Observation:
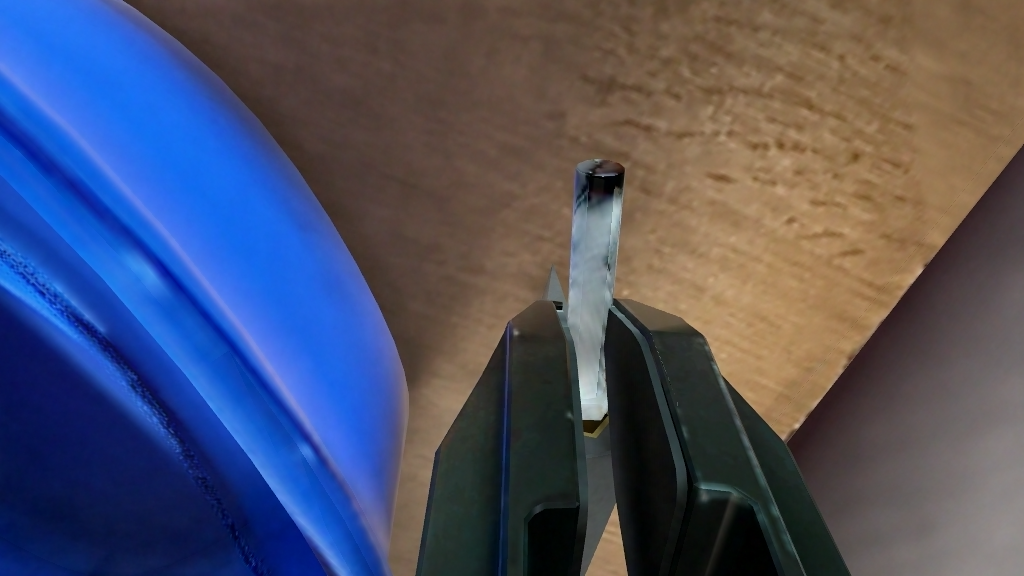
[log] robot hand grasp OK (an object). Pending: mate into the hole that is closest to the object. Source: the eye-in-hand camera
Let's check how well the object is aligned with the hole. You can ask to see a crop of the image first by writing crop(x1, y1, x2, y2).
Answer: crop(460, 200, 740, 480)
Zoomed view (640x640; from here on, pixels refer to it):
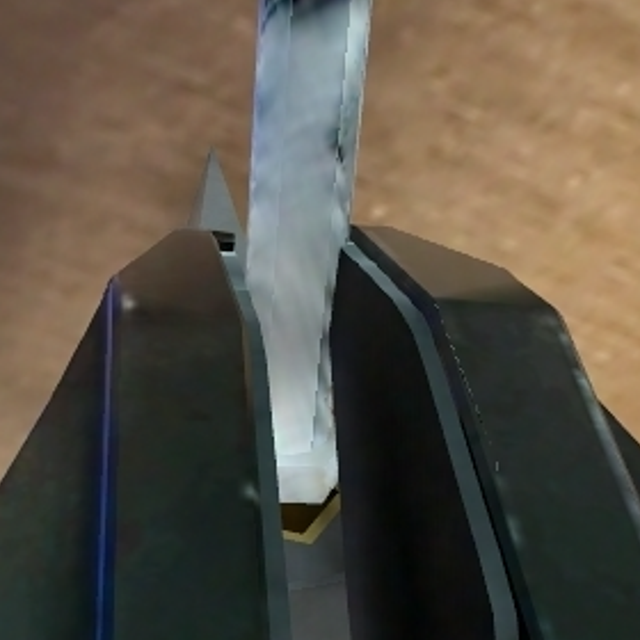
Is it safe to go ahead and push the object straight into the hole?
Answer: Not yet. Tilt the object's rear end 12 deg right and 11 deg farther from the camera, pivoting on its leading end. Move the object 2.2 mm left. Then guide it straight in.
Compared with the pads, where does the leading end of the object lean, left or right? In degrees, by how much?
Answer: 1 deg right
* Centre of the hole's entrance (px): x=249, y=472
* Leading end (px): x=281, y=463
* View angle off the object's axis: 49 deg
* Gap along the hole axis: 1.8 mm
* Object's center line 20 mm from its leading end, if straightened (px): x=357, y=253
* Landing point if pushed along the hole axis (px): x=274, y=480
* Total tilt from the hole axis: 16 deg
